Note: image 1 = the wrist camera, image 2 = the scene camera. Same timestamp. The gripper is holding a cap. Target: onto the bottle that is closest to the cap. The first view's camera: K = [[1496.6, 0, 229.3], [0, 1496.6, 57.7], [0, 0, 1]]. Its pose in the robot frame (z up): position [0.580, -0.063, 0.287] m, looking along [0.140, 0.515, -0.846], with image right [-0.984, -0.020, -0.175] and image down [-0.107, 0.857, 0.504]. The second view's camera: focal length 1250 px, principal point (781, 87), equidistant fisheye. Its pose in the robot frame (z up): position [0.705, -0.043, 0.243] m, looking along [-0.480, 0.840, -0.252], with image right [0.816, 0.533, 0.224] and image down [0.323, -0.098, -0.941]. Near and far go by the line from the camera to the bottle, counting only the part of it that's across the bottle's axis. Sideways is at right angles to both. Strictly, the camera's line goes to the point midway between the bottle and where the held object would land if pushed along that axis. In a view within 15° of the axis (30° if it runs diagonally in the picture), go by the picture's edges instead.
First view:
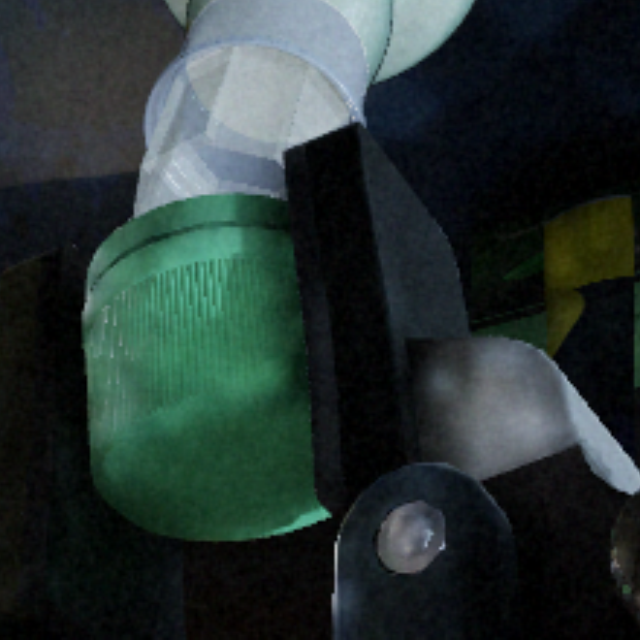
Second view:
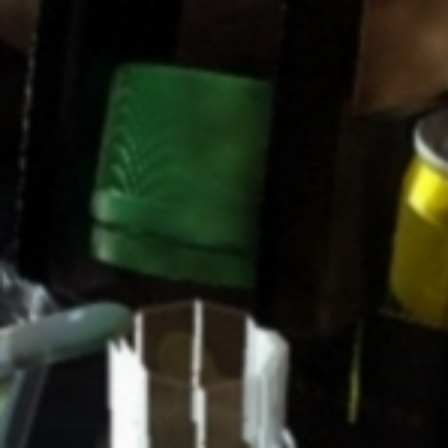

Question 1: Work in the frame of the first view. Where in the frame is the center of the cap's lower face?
(218, 275)

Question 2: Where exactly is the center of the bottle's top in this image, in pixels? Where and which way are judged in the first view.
(229, 218)

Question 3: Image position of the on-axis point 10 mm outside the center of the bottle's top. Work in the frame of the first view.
(210, 281)

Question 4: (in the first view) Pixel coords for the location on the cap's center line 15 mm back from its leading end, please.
(233, 414)

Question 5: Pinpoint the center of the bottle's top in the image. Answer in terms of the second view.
(199, 343)

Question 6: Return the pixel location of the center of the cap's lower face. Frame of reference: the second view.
(199, 269)

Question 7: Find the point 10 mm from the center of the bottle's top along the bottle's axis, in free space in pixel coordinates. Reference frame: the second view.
(203, 264)

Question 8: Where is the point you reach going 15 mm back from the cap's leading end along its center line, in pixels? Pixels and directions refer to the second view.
(216, 134)

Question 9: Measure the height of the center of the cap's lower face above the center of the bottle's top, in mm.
9.1

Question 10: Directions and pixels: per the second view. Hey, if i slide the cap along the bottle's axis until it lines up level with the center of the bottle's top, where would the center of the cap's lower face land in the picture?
(196, 341)

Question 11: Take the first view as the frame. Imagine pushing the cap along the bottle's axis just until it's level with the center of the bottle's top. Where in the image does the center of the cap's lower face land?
(235, 218)

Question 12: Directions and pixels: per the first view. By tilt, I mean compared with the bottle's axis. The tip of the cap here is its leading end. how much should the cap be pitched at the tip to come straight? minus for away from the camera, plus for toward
-11.4°

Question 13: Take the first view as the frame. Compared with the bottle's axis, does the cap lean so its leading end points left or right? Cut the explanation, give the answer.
Left

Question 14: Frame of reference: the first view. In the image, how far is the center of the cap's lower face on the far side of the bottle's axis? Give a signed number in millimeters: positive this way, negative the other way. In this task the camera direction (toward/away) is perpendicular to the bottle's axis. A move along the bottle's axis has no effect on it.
-0.2

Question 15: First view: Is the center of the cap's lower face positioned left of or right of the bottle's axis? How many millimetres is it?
0.6 mm right

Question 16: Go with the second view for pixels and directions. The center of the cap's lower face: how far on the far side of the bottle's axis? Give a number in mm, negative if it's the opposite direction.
+0.5
